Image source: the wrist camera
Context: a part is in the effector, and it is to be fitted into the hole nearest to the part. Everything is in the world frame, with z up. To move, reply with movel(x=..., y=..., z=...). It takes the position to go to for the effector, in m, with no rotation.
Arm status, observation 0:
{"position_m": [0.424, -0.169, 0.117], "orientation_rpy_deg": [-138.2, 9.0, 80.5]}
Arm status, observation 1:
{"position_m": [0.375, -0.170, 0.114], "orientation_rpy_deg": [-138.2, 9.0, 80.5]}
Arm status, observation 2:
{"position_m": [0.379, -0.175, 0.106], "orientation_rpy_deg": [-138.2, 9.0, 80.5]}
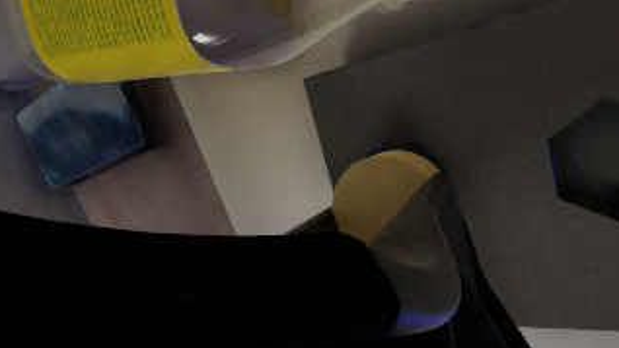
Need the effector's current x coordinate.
0.379
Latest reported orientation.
[-138.2, 9.0, 80.5]
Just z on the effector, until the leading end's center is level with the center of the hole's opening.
movel(x=0.379, y=-0.175, z=0.094)
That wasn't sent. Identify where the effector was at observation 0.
[0.424, -0.169, 0.117]
